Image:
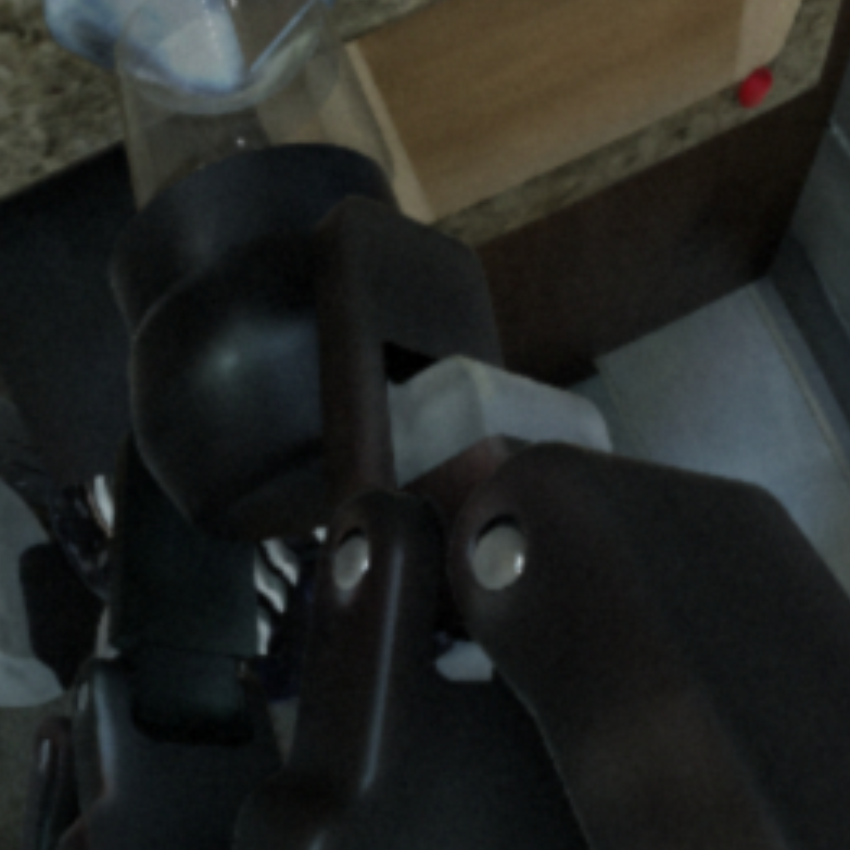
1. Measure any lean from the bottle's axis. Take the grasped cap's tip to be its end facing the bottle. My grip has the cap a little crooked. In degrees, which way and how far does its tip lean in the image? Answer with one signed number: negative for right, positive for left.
4°
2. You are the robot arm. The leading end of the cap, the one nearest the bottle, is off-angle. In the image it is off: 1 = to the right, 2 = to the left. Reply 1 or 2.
2
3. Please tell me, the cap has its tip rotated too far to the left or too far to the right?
Too far to the left.
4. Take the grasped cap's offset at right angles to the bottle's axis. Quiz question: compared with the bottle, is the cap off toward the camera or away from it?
Toward it
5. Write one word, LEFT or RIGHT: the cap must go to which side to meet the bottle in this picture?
RIGHT
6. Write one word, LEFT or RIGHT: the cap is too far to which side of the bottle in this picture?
LEFT
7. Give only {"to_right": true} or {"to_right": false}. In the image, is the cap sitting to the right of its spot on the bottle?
{"to_right": false}
